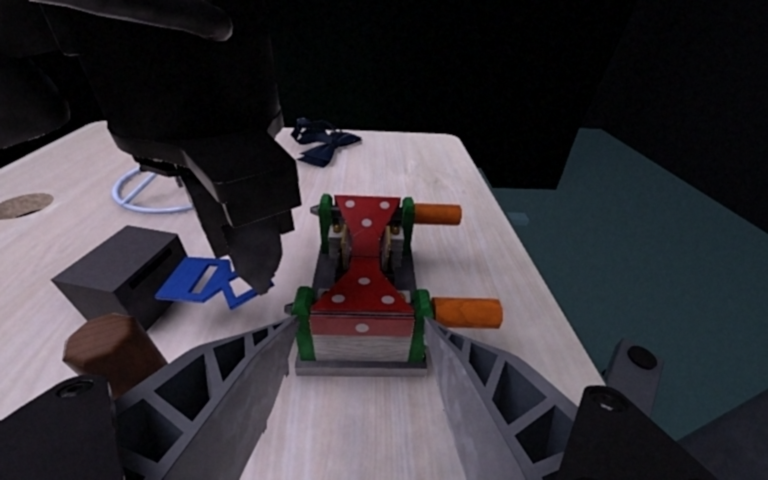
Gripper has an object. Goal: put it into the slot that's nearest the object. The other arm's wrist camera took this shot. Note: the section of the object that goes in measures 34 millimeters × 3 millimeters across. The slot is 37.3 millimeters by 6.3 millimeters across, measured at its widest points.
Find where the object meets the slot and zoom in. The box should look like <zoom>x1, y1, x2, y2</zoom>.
<zoom>60, 170, 320, 430</zoom>
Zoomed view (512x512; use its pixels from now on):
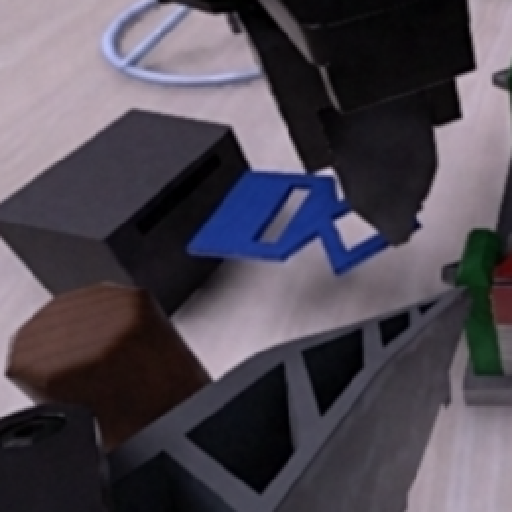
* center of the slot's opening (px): (181, 191)
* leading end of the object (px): (220, 210)
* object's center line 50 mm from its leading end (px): (350, 220)
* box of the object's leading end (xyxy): [185, 170, 252, 254]
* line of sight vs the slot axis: 49 degrees
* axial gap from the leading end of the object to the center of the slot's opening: 18.6 mm
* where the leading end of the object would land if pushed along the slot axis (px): (171, 200)
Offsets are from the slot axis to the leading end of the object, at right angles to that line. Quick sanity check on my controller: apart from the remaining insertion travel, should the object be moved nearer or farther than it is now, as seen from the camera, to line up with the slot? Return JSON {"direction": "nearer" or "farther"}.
{"direction": "farther"}
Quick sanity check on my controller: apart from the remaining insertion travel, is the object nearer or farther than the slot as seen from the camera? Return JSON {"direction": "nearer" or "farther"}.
{"direction": "nearer"}
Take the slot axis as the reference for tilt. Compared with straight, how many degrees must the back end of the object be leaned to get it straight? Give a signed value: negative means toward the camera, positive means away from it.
+7°
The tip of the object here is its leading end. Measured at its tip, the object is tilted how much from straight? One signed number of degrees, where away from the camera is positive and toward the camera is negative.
+7°
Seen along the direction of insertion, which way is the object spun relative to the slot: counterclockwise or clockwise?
It's spun counterclockwise.
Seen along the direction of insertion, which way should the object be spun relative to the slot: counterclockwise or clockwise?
It should be spun clockwise.
